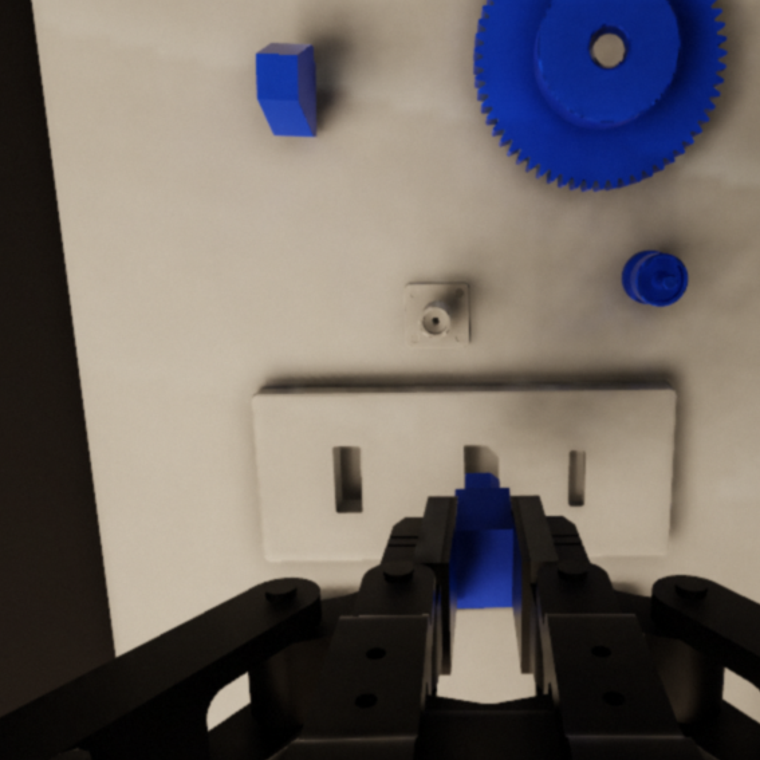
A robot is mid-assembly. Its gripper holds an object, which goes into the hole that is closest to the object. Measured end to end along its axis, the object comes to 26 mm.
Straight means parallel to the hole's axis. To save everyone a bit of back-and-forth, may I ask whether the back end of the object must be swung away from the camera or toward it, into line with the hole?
Toward
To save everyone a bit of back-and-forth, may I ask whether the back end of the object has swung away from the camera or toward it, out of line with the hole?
Away
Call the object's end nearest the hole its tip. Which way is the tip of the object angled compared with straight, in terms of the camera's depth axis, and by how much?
Toward the camera, 13°
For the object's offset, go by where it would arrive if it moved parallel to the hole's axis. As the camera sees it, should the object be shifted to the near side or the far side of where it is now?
the far side
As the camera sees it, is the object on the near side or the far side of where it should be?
the near side
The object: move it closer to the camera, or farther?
Farther
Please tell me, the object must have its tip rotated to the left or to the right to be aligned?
To the left.
